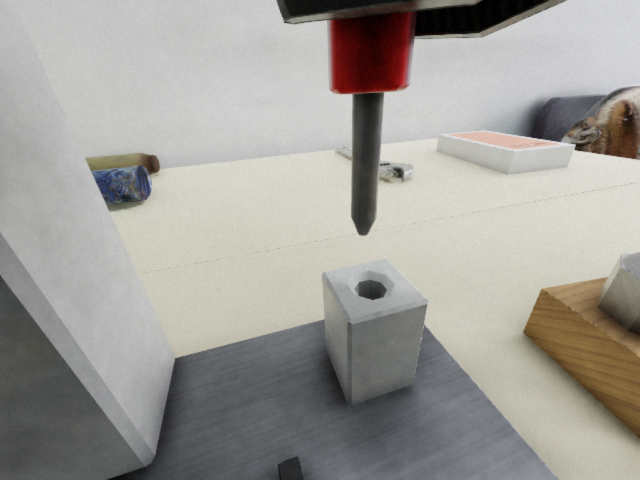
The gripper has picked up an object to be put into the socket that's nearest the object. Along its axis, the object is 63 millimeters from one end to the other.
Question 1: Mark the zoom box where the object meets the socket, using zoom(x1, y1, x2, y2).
zoom(220, 80, 500, 360)
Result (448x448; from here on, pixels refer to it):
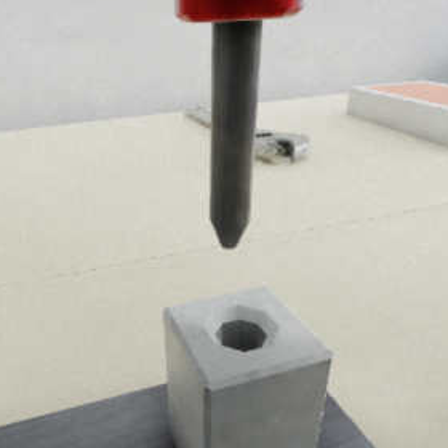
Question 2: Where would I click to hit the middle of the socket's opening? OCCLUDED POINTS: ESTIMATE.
[241, 326]
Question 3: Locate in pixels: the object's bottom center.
[228, 246]
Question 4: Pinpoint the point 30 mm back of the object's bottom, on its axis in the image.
[236, 45]
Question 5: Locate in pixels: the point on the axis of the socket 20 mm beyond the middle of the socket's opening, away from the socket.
[246, 229]
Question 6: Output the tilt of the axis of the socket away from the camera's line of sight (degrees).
52°
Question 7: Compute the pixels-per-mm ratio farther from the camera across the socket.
3.3
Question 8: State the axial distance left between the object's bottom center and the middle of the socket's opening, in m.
0.017 m
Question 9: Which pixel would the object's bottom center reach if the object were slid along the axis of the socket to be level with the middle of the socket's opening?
[226, 330]
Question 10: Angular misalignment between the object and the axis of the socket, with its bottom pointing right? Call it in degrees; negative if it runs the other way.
0
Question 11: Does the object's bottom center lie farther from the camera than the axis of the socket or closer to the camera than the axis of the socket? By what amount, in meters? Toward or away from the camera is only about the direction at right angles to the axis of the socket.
Closer, 0.001 m
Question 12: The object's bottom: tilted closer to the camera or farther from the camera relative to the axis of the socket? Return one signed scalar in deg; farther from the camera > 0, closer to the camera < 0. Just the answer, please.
+1
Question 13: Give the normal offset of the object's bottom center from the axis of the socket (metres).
0.003 m
